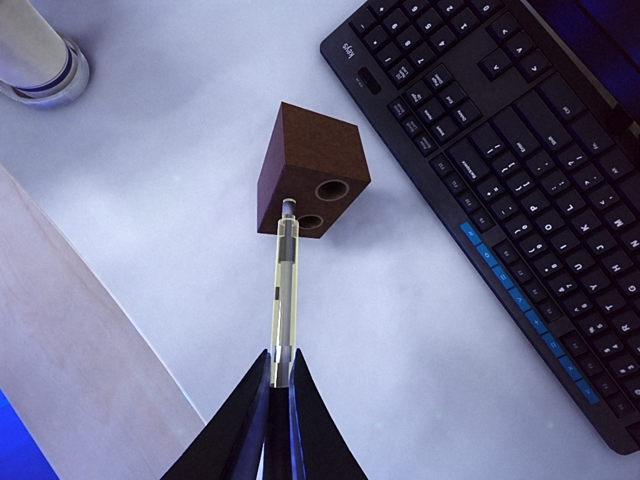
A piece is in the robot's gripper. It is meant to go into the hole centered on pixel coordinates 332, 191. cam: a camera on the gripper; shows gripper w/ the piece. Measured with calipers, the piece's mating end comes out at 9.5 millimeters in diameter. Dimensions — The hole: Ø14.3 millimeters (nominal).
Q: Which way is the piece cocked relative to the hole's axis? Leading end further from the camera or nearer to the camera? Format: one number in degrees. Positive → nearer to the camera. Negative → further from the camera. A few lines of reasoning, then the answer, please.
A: Leading end at (289,201)
50 mm back along its center line: (284,306)
If it were straight, that would be at (296,304)
The difference has a component of 2.1 px further from the camera
At about 0.56 px/mm, that's 2.1 / 0.56 = 3.8 mm
Its back end leans asin(3.8 / 50) = 4° that way, so its leading end points nearer to the camera
So: 4
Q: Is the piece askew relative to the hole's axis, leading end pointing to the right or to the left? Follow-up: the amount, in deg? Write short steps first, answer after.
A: Leading end at (289,201)
50 mm back along its center line: (284,306)
If it were straight, that would be at (296,304)
The difference has a component of 12.5 px to the left
At about 2.45 px/mm, that's 12.5 / 2.45 = 5.1 mm
Its back end leans asin(5.1 / 50) = 6° that way, so its leading end points to the right
So: Right, 6°
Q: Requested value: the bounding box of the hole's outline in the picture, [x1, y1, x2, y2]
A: [317, 181, 346, 199]
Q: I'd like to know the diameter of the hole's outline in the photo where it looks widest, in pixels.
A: 30 px
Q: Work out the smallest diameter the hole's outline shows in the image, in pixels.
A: 18 px
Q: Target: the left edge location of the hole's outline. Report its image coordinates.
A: (317,192)
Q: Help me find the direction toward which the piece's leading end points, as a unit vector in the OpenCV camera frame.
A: [-0.01, -0.93, 0.36]
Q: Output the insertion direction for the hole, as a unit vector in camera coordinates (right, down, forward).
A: [-0.11, -0.90, 0.43]
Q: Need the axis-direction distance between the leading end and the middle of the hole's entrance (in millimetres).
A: 2.0 mm
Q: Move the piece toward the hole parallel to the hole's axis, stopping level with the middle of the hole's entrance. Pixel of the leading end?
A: (289,198)
